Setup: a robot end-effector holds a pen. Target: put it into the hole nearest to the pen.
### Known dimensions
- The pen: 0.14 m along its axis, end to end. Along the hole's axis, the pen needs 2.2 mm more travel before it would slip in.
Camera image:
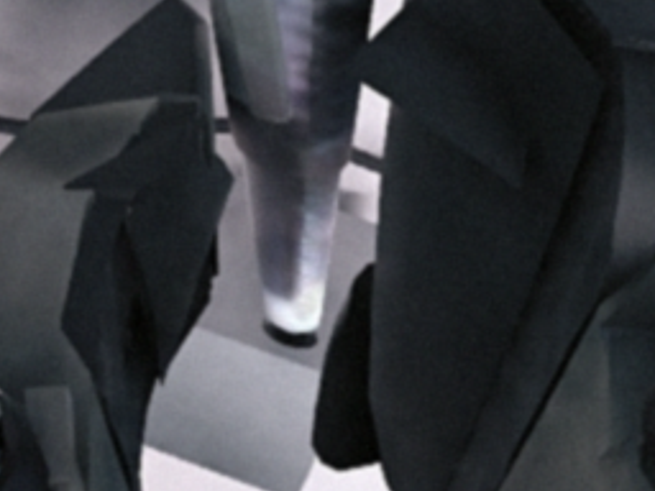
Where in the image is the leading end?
[291, 325]
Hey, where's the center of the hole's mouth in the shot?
[289, 332]
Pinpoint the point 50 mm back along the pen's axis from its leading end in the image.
[290, 248]
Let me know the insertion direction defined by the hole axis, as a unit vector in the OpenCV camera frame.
[-0.14, 0.54, 0.83]
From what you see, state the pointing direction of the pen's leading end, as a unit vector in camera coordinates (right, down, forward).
[0.08, 0.12, 0.99]
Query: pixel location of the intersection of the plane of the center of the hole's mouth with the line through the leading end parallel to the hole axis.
[289, 332]
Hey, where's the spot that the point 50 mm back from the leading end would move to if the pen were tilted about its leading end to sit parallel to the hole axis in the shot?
[355, 129]
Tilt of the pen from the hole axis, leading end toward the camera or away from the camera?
Away
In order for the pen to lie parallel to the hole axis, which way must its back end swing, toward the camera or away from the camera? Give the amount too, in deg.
Away, 28.4°
